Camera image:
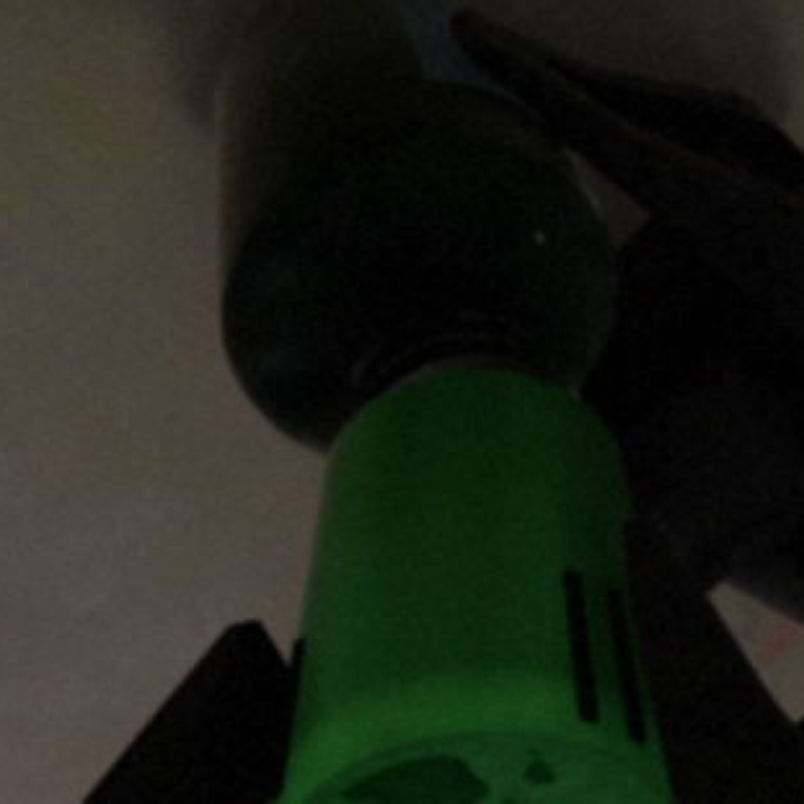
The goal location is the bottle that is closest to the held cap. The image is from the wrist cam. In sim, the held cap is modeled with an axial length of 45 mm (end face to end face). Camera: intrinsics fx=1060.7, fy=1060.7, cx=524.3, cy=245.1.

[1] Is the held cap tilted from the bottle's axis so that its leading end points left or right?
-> Right
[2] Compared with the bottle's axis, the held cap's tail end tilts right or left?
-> Left
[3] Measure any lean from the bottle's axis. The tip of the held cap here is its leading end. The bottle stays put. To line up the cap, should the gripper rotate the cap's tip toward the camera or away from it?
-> Rotate the tip 6° toward the camera.
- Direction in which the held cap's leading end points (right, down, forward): [-0.06, -0.50, 0.87]
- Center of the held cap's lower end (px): (474, 488)
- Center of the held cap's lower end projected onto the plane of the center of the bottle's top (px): (457, 427)
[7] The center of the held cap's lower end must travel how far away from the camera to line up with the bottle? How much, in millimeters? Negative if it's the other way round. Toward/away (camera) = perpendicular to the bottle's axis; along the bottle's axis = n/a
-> +1.6
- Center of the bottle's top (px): (461, 435)
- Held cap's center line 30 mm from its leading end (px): (478, 704)
